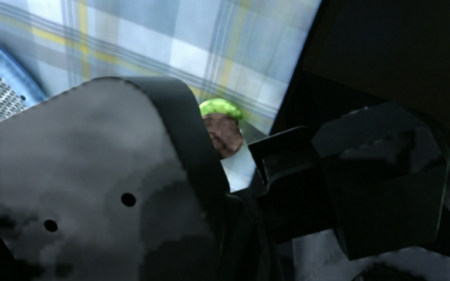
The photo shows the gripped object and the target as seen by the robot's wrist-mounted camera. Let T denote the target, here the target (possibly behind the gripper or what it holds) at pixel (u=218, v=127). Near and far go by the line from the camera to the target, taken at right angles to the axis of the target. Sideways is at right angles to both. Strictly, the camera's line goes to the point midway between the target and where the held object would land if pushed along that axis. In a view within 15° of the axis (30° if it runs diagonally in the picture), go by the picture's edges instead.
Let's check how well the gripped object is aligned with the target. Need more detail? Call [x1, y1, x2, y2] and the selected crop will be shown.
[150, 70, 270, 190]
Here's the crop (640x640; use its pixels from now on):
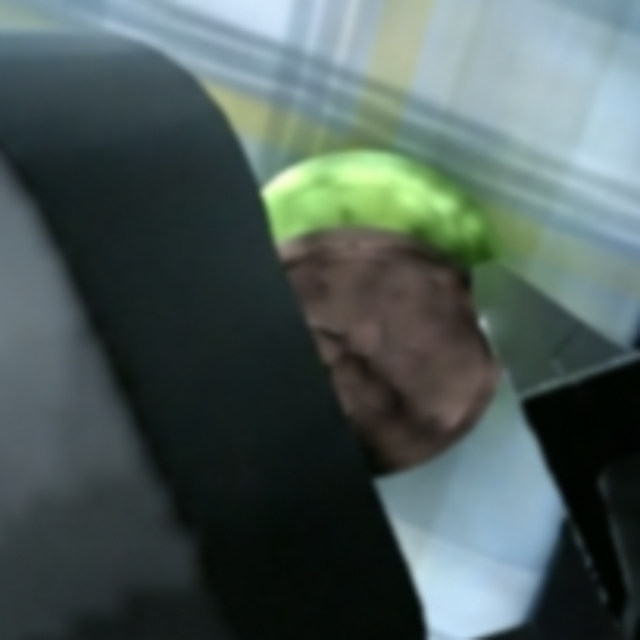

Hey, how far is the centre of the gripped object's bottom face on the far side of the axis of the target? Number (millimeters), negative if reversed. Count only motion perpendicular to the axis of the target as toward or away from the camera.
4.0

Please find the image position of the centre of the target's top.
(365, 305)

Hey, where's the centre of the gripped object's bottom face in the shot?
(351, 348)

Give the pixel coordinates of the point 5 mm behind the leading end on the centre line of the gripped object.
(350, 366)

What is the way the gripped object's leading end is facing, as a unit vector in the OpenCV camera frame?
[-0.01, -0.53, 0.85]

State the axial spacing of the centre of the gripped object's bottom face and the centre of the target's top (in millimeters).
6.2 mm

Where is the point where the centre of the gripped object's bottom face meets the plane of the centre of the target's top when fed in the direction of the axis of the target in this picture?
(360, 328)

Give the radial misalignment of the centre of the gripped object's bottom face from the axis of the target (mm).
4.1 mm
